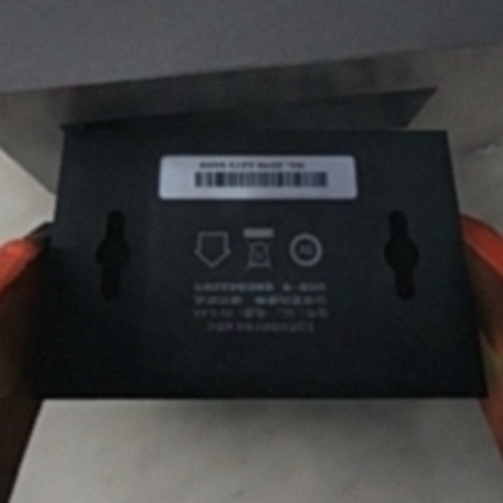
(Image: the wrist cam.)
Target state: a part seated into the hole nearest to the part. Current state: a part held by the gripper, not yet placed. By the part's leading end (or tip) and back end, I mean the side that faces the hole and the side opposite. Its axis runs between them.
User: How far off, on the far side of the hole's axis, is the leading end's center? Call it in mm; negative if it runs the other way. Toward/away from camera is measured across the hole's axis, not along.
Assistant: 1.7
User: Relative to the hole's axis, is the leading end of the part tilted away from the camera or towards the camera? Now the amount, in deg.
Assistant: away, 0.6 deg
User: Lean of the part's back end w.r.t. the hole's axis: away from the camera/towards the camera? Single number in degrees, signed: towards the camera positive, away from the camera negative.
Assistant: 0.6
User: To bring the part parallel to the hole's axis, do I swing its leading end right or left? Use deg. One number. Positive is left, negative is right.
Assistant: 6.7
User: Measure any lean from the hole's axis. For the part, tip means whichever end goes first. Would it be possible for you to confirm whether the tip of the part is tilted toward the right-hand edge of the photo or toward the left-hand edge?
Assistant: It is tilted toward the right-hand edge.
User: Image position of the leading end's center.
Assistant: (254, 148)
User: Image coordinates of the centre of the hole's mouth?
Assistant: (250, 126)
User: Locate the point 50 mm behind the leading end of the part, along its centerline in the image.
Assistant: (257, 383)
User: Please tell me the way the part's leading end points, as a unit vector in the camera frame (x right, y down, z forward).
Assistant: [0.00, -0.93, 0.38]
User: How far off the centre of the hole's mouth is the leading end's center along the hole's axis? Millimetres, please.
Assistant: 5.0 mm
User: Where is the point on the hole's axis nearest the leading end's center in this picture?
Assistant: (253, 146)
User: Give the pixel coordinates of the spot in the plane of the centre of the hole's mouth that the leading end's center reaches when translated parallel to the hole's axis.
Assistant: (252, 128)
